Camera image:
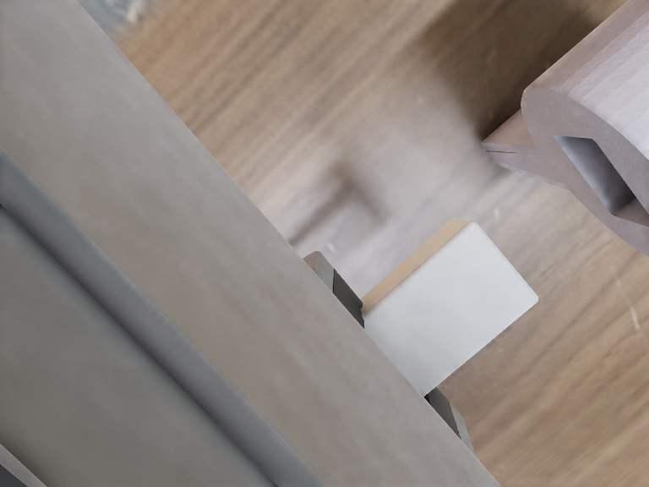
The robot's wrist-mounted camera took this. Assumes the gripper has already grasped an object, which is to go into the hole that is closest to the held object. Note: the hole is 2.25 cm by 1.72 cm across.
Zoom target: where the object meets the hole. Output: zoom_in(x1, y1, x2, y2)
zoom_in(289, 0, 649, 360)
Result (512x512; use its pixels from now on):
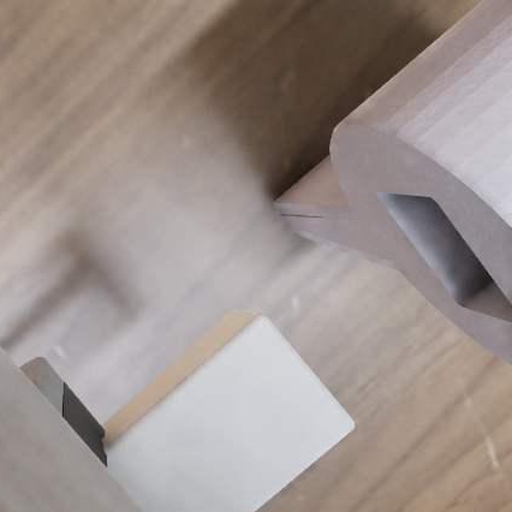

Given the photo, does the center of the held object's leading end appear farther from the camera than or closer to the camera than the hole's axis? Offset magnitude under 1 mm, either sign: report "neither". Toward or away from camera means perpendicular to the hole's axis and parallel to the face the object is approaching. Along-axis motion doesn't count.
farther
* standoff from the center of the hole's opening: 25.2 mm
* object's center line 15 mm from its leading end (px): (215, 431)
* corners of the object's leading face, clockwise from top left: (233, 306), (263, 311), (360, 425), (319, 408)

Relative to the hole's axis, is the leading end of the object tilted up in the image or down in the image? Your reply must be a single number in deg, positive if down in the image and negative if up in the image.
-1.4

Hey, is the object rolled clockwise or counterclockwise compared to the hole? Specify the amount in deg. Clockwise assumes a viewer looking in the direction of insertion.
6.6 degrees counterclockwise
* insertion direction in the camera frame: [0.76, -0.65, -0.09]

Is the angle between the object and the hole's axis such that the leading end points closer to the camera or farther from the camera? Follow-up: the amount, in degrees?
3.6 degrees farther

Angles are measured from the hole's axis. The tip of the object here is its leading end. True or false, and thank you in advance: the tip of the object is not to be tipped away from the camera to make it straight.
True
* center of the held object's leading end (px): (293, 362)
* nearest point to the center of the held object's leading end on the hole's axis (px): (305, 373)
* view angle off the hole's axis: 72.9 degrees

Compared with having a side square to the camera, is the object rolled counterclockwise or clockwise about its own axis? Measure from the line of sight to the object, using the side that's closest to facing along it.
clockwise
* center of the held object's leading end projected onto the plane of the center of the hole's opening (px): (431, 248)
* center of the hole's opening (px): (447, 256)
